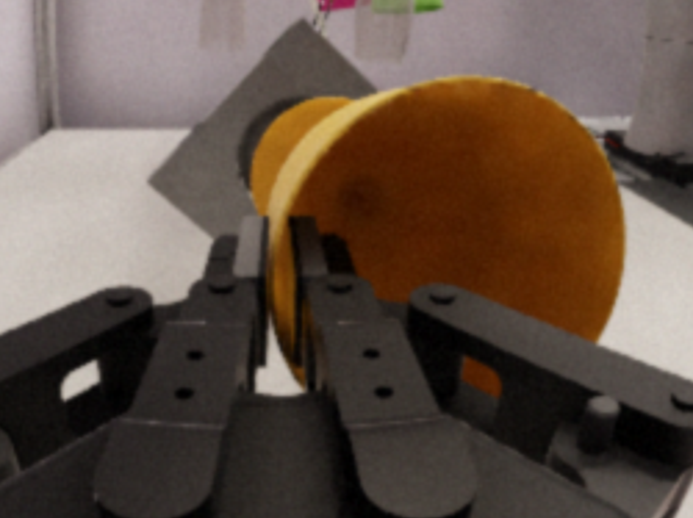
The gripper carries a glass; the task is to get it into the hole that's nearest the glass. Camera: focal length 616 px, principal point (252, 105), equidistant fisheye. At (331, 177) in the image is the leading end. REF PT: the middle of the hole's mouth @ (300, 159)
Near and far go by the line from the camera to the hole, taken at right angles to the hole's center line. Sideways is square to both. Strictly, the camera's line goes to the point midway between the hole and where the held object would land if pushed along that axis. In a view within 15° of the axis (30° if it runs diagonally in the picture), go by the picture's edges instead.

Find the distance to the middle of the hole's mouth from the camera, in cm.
37.1 cm
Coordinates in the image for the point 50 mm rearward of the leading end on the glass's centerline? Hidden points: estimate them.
(353, 193)
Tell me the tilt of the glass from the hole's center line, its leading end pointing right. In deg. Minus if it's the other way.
-5
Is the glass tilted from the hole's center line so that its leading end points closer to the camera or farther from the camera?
farther
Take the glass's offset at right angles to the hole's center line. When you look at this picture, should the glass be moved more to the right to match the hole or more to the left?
left
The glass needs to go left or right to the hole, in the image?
Left
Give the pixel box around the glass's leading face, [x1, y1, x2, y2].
[250, 97, 408, 256]
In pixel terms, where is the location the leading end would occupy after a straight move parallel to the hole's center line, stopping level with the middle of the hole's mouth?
(309, 136)
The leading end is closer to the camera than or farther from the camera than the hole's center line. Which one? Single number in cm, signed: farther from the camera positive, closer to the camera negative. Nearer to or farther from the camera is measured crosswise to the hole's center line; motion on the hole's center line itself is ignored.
-1.09
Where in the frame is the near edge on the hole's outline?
(274, 103)
